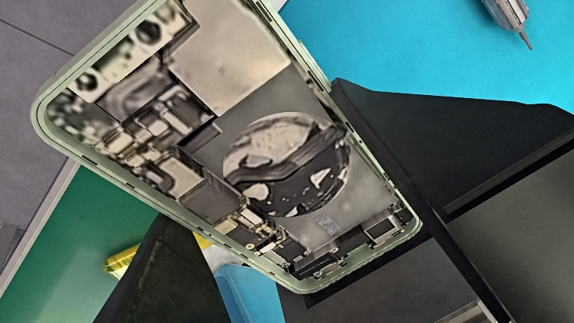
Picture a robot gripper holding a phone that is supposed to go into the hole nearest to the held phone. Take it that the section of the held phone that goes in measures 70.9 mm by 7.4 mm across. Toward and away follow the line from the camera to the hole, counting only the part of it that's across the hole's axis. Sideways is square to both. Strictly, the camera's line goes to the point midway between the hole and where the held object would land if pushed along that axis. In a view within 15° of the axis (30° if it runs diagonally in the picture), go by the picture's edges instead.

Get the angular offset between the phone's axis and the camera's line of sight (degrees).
32.6
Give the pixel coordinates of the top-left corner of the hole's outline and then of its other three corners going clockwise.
(301, 292), (427, 218), (438, 234), (306, 309)
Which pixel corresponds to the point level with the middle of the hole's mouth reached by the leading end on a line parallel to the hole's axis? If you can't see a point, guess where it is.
(363, 260)
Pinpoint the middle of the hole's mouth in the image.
(366, 264)
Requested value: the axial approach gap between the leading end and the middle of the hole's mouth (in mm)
2.3
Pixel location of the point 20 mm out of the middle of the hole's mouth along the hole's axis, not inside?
(348, 247)
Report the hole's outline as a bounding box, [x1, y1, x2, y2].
[301, 218, 438, 309]
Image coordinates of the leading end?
(361, 259)
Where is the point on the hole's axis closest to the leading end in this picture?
(364, 263)
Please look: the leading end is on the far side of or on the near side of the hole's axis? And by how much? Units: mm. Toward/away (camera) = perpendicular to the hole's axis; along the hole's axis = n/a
2.5 mm to the far side
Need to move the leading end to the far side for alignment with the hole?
No
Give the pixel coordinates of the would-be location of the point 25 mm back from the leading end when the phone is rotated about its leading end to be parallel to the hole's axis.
(339, 236)
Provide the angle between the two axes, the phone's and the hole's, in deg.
1.2
